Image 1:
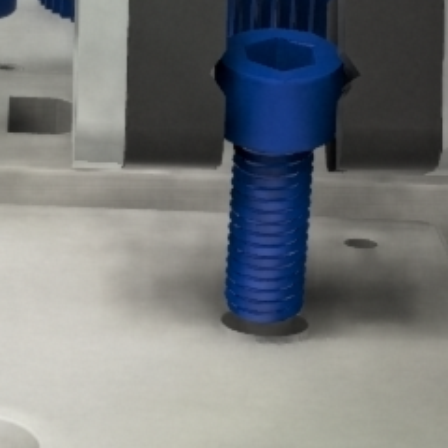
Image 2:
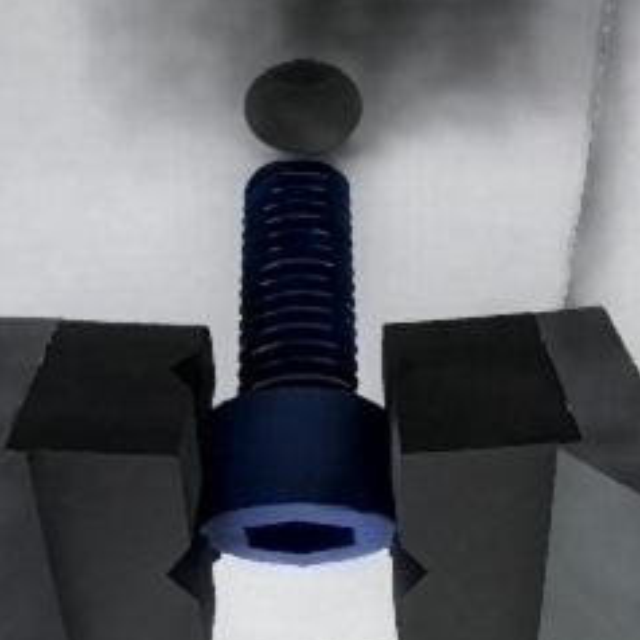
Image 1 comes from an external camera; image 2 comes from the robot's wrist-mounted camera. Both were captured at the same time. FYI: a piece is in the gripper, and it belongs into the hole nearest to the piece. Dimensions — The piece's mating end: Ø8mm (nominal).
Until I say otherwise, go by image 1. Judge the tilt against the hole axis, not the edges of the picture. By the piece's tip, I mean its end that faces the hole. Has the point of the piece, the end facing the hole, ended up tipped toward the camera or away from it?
Away from it

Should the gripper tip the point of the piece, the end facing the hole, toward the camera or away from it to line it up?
Toward the camera

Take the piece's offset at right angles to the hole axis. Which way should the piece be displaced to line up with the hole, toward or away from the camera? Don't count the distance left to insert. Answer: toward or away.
away

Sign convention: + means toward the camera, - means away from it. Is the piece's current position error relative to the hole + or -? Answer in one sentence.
The error is +.
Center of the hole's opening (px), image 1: (264, 321)
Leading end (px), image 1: (263, 302)
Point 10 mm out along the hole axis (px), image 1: (270, 229)
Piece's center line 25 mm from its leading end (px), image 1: (278, 83)
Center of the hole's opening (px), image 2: (303, 109)
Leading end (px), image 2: (297, 186)
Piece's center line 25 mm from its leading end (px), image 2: (299, 492)
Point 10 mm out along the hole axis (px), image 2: (305, 195)
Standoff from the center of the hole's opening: 3.6 mm
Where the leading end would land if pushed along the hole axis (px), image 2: (296, 156)
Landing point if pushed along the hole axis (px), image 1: (261, 335)

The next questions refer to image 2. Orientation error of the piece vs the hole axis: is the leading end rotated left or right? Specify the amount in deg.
Right, 1 degree

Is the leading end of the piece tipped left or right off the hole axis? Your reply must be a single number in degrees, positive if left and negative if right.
-1

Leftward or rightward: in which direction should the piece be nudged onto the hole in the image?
Rightward

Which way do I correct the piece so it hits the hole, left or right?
right
